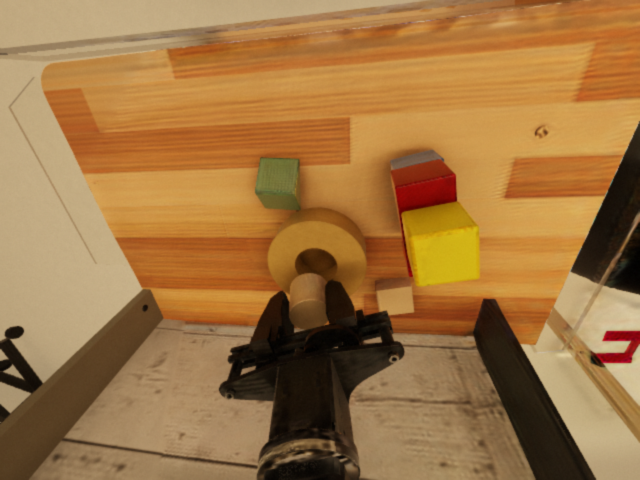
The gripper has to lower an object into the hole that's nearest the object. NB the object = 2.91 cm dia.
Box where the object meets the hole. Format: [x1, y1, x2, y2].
[260, 220, 360, 320]
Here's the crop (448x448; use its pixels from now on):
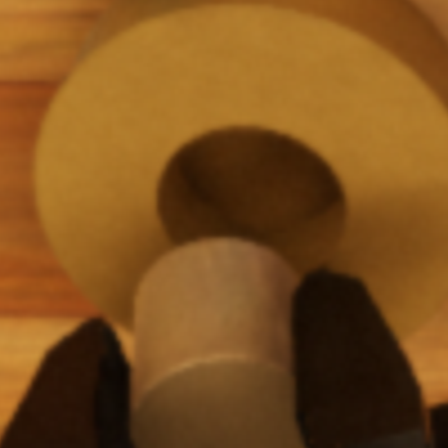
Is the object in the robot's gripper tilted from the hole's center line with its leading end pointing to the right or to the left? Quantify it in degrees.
Left, 10°
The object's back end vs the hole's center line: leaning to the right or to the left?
Right
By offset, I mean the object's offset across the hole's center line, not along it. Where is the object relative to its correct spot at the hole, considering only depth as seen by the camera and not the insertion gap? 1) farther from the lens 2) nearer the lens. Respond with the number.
1
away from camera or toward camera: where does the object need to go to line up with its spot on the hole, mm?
toward camera, 14.9 mm
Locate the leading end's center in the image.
[219, 302]
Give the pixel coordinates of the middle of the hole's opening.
[251, 208]
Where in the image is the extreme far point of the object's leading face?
[205, 363]
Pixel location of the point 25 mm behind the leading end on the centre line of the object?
[223, 409]
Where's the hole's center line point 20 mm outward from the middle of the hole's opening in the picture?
[234, 280]
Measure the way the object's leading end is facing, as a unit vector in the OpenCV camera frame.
[-0.06, -0.52, 0.85]
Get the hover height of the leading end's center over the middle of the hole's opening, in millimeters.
8.4 mm
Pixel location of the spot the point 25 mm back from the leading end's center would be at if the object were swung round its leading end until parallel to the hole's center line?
[194, 405]
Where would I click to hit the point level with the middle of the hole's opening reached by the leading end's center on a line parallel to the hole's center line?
[227, 272]
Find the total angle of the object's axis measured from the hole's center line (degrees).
10°
